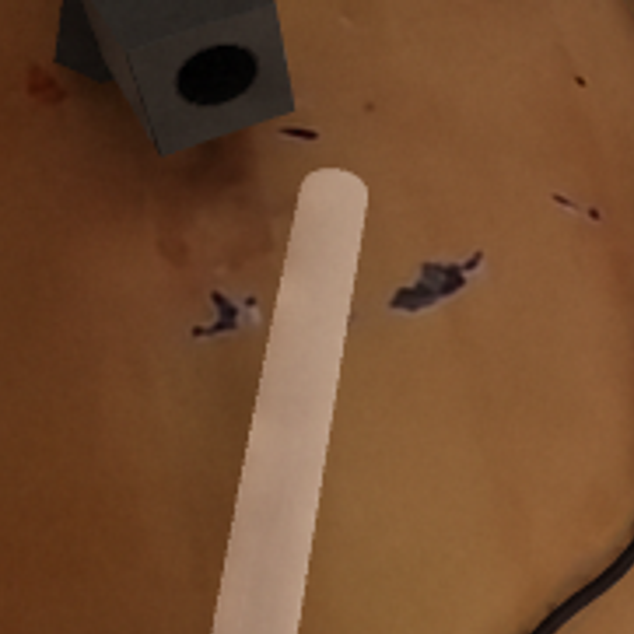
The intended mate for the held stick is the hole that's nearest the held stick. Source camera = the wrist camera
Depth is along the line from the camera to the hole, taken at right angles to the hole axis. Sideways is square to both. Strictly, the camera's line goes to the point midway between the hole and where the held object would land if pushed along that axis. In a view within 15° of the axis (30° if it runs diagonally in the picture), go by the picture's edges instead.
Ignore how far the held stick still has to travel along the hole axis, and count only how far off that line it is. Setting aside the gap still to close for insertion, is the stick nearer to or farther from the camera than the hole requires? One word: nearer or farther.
farther
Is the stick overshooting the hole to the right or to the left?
right
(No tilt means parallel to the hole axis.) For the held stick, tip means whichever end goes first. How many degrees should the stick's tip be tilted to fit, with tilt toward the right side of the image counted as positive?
-25°
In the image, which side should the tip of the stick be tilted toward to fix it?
Left
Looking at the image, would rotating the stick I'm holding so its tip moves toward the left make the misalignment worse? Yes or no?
No
